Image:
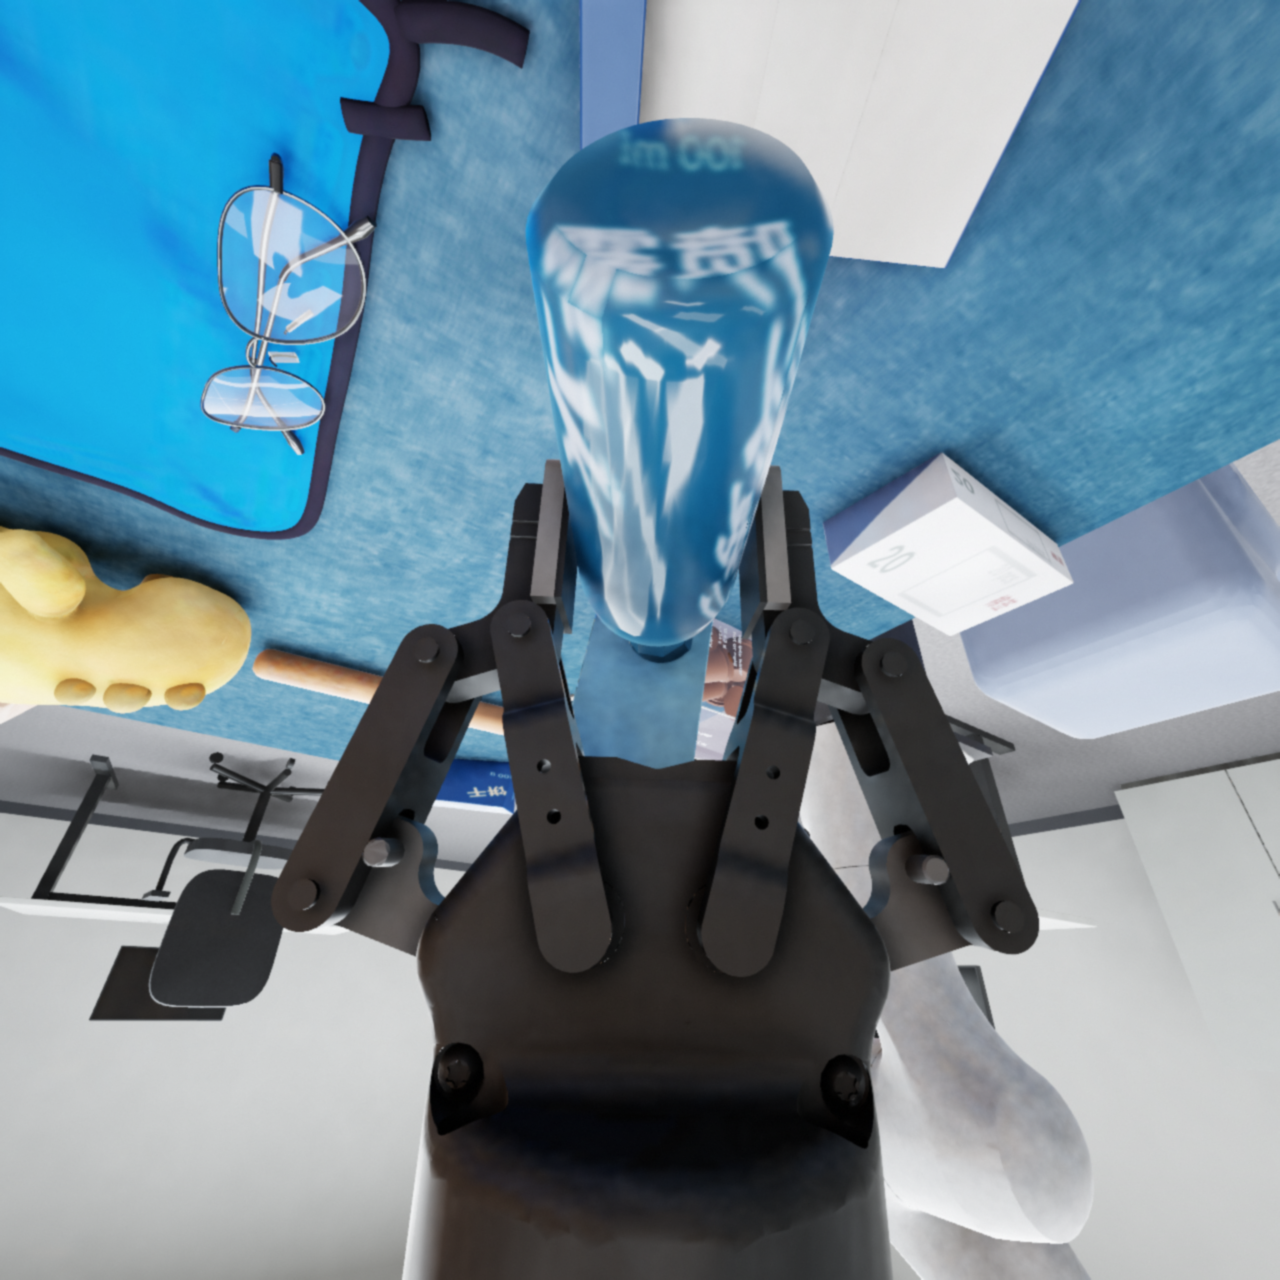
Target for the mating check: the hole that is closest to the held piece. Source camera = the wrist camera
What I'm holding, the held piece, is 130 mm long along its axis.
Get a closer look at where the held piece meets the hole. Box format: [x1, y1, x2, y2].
[450, 360, 820, 730]
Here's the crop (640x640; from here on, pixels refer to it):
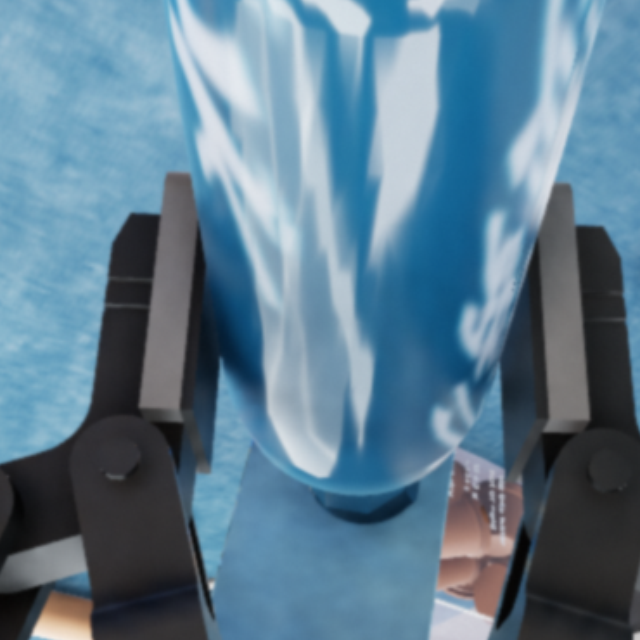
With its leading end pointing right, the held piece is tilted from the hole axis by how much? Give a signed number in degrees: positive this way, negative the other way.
-1
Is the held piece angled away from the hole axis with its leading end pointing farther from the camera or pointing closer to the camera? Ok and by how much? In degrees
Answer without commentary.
farther, 7 degrees
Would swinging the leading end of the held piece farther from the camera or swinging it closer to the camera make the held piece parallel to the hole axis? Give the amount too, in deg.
closer, 7 degrees
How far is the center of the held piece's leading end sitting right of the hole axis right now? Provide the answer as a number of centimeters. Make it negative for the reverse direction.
-0.2
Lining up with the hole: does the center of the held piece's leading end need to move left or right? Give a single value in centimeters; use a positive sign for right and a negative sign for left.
0.2
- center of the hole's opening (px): (365, 472)
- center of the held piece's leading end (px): (355, 463)
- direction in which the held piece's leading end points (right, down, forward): [0.00, 0.41, 0.91]
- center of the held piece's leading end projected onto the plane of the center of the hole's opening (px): (354, 473)
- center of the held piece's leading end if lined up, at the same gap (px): (365, 462)
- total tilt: 7 degrees
